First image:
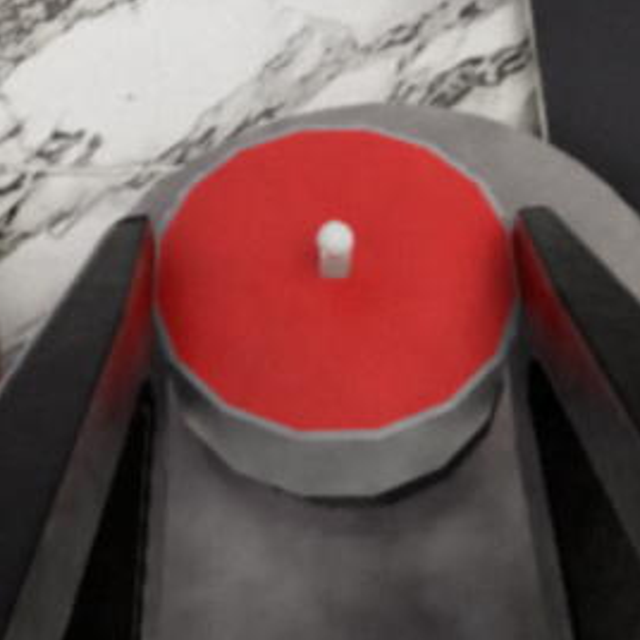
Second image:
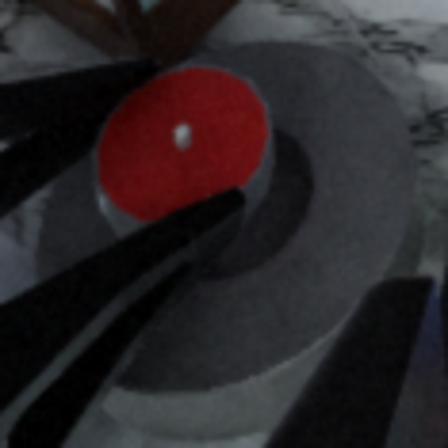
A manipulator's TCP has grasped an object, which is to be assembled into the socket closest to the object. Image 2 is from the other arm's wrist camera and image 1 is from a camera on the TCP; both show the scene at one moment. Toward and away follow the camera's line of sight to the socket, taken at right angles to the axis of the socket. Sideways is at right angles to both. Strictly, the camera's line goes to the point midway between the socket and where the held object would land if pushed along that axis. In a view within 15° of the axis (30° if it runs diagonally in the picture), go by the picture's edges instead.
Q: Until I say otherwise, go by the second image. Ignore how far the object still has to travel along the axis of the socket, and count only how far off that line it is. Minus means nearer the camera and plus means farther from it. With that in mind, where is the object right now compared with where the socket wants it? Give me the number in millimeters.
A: -1 mm

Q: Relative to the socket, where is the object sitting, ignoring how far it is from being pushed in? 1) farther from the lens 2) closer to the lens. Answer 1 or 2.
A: 2

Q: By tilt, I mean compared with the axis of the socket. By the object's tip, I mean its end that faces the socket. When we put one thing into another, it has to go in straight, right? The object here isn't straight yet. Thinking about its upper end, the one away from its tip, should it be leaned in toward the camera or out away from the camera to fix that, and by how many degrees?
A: Out away from the camera, 7.1 degrees.

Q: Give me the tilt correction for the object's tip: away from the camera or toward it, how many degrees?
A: Toward the camera, 7.1°

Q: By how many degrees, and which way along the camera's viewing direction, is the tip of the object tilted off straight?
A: 7.1° away from the camera

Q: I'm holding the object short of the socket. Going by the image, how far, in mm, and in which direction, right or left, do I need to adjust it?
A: 7 mm, right

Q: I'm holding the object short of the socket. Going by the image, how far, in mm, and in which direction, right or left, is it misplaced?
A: 7 mm, left

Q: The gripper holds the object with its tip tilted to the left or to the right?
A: The tip is tilted to the left.

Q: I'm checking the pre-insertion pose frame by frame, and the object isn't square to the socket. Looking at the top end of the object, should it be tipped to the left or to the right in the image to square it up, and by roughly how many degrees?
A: To the left, about 4.3°

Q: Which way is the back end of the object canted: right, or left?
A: It's canted right.
